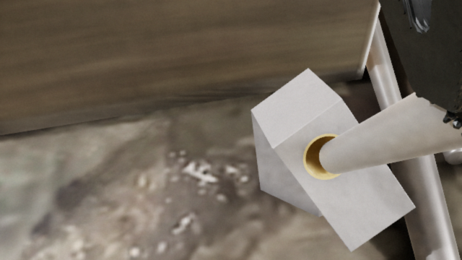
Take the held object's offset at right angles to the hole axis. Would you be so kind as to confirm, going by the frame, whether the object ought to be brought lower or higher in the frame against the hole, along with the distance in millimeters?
Lower, 3.5 mm

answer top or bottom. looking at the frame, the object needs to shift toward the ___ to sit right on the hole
bottom

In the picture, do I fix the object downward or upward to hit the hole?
Fix it downward in the picture.

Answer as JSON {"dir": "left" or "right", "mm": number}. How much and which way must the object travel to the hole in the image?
{"dir": "right", "mm": 0.6}

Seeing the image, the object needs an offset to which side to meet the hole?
The right

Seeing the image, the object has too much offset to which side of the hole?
The left

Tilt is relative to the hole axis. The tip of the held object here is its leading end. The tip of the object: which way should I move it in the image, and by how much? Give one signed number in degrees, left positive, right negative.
-3°

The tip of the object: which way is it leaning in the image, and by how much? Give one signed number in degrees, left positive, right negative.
3°

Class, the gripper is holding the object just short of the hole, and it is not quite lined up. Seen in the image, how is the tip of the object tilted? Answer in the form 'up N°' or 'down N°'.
down 28°

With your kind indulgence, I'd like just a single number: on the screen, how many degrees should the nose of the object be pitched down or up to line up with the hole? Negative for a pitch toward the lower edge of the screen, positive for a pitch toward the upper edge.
+28°

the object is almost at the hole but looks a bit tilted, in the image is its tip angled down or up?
its tip is angled down.
